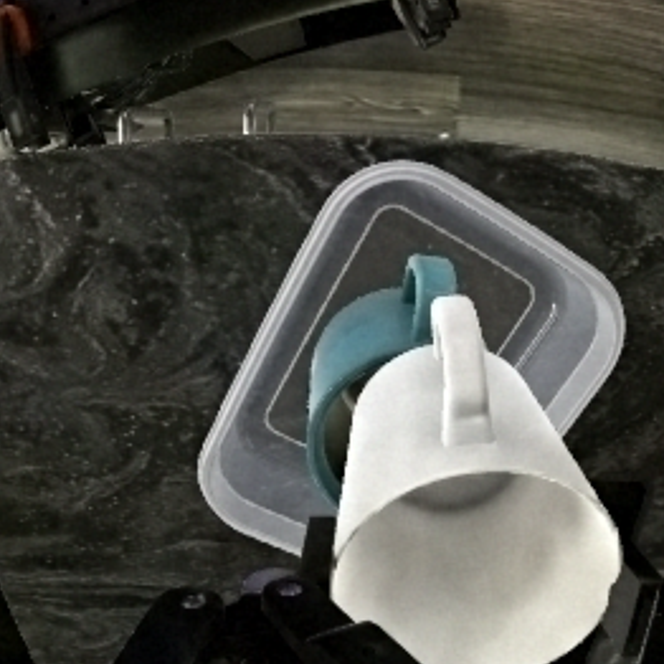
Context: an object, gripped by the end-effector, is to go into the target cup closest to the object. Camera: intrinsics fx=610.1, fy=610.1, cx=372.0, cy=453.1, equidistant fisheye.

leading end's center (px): [445, 429]
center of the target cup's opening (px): [415, 451]
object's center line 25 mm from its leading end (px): [453, 467]
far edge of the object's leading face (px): [460, 503]
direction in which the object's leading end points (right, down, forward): [0.00, -0.51, 0.86]
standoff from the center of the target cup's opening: 10 mm
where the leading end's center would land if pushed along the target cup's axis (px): [441, 416]
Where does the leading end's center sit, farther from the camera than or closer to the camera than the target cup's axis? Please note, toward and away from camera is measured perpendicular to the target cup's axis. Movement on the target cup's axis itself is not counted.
closer
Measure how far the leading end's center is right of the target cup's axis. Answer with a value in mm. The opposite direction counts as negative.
+12
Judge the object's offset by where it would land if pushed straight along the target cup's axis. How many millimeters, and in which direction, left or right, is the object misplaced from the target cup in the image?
12 mm, right
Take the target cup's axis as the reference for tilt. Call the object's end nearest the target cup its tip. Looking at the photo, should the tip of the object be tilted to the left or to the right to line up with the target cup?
To the left.
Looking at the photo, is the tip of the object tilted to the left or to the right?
To the right.
